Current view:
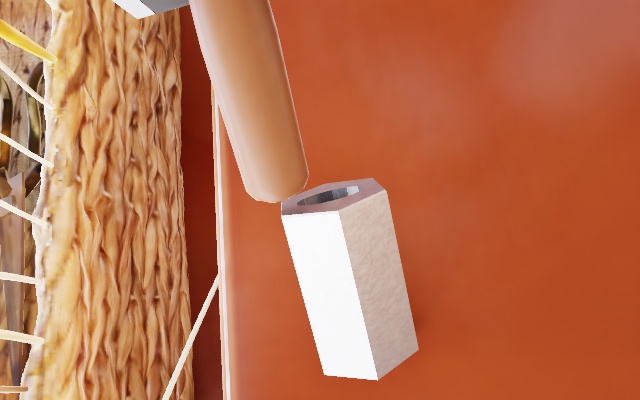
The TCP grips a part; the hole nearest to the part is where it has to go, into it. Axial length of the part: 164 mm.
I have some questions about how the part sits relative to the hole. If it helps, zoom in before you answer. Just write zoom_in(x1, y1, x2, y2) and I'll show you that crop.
zoom_in(100, 0, 430, 330)
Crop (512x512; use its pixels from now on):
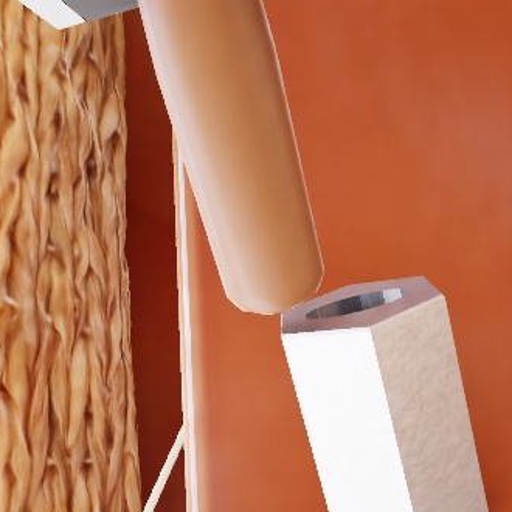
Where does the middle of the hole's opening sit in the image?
(357, 303)
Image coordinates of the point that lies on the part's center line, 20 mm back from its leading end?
(250, 187)
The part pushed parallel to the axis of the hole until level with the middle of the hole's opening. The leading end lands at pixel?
(288, 328)
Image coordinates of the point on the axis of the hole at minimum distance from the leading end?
(351, 280)
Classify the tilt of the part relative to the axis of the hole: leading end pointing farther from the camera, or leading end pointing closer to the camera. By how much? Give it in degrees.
0.0 degrees
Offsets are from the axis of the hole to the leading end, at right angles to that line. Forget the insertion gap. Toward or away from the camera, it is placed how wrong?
Too much toward the camera
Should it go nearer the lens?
No
